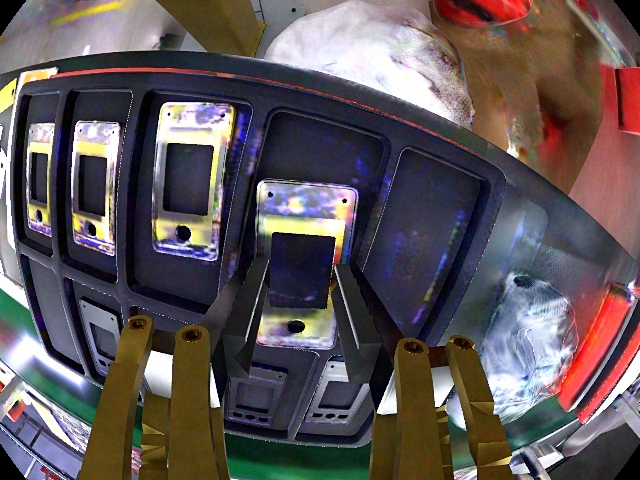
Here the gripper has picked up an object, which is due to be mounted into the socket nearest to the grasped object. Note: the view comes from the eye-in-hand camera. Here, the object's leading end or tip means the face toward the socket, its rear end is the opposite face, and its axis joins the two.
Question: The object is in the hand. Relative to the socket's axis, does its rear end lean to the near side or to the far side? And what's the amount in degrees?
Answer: 1° to the near side
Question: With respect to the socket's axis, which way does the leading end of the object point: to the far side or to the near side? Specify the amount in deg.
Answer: 1° to the far side
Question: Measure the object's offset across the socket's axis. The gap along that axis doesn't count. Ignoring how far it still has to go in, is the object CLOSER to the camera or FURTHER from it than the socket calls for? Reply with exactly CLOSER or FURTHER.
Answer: FURTHER
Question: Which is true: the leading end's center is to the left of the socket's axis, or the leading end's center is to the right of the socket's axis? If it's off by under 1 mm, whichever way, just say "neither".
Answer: neither
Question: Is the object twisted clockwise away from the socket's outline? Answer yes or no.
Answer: No
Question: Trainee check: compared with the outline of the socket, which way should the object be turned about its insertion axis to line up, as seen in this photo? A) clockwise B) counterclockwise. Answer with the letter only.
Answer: A
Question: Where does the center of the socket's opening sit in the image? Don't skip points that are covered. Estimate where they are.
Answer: (301, 239)
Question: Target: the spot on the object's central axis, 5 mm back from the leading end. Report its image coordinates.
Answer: (300, 276)
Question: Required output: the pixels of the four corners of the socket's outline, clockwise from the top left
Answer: (269, 102), (395, 139), (327, 342), (225, 321)
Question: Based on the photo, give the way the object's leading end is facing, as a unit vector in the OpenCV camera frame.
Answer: [-0.06, -0.30, 0.95]
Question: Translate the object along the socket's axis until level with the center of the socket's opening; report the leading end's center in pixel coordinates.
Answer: (300, 260)
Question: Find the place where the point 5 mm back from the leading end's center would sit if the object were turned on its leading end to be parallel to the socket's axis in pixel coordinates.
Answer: (300, 276)
